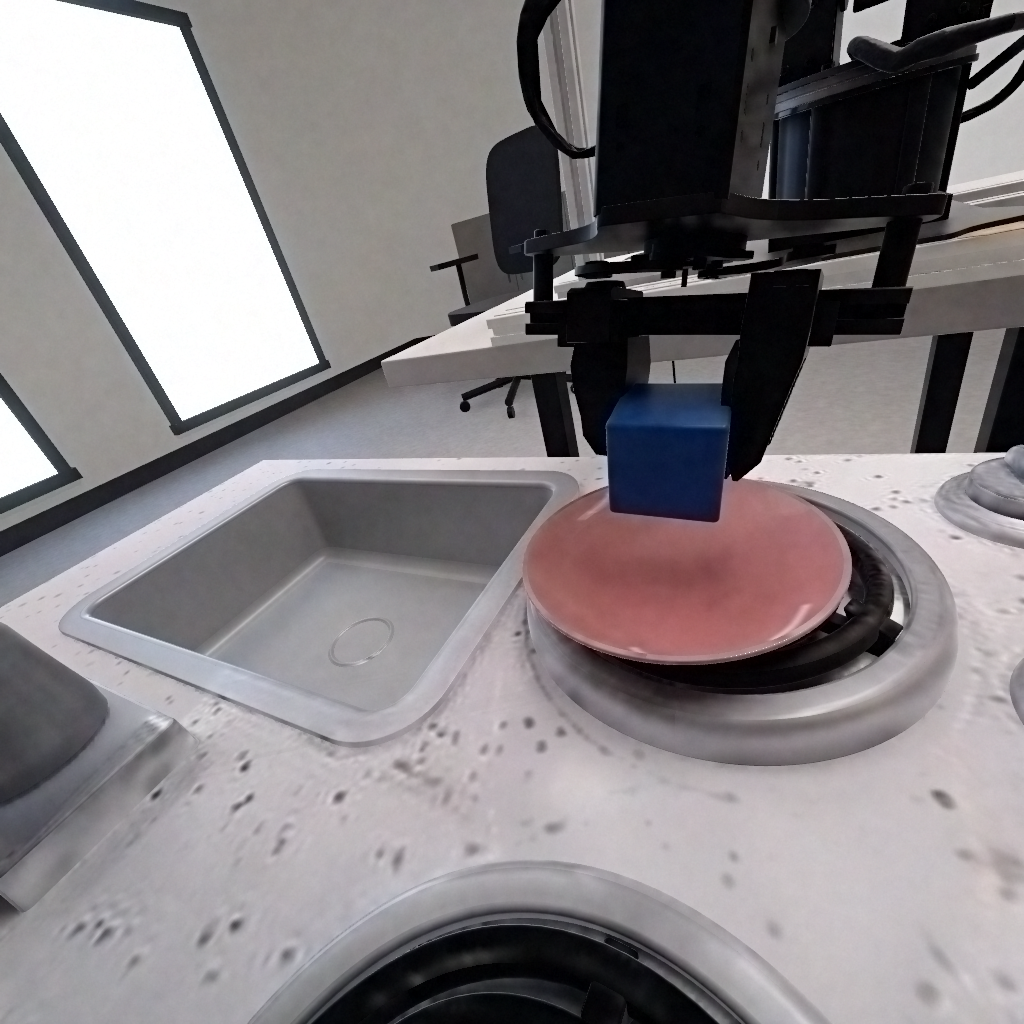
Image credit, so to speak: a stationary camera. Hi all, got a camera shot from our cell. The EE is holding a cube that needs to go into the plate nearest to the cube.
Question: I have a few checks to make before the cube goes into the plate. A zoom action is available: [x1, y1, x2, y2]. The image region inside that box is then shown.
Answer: [494, 240, 1024, 770]
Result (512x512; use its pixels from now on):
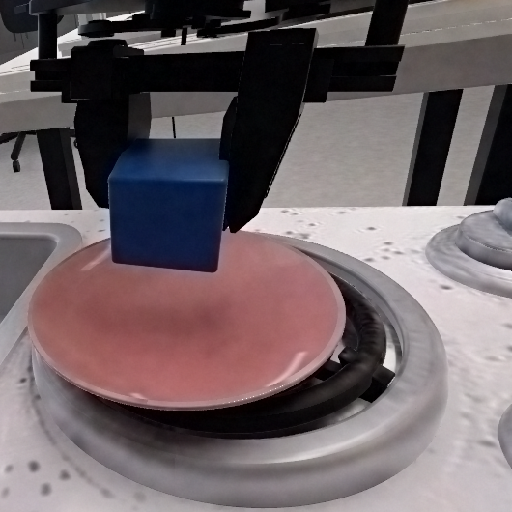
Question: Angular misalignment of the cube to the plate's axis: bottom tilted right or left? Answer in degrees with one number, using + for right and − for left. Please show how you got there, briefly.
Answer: Bottom at [168, 243]
20 mm back along its center line: [170, 186]
If it were straight, that would be at [164, 185]
The difference has a component of 6.4 px right
At about 3.54 px/mm, that's 6.4 / 3.54 = 1.8 mm
Its back end leans asin(1.8 / 20) = 5° that way, so its bottom points left
Final answer: -5
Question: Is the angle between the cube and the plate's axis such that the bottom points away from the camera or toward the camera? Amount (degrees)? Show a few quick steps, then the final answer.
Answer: If it were straight, the cube would be seen about 60° from end-on
It's seen about 57° from end-on
Its back end leans 60 - 57 = 3° toward the camera, so its bottom points away from the camera
Final answer: Away, 3°
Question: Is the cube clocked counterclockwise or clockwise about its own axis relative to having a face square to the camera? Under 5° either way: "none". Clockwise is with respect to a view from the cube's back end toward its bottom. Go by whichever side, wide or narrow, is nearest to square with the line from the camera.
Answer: Clockwise
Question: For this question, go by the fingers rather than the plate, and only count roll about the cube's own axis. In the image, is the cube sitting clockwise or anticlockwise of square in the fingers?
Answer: anticlockwise
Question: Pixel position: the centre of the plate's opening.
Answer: [169, 293]
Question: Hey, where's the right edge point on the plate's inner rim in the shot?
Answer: [328, 285]
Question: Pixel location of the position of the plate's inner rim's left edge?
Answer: [36, 300]
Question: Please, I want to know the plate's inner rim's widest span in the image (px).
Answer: 301 px
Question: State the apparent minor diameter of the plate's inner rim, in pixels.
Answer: 171 px
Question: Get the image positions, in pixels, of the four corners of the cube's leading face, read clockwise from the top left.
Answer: [129, 217], [222, 223], [217, 275], [110, 264]
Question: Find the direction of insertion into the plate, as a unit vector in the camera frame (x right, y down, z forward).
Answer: [0.22, 0.85, 0.48]
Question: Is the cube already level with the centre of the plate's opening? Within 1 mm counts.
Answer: No
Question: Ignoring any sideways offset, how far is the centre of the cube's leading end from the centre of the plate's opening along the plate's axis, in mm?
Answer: 19.1 mm
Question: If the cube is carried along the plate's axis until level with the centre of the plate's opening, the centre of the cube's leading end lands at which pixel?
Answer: [172, 291]
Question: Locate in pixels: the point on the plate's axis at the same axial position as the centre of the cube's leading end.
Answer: [165, 244]
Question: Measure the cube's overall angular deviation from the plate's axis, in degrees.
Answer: 6°
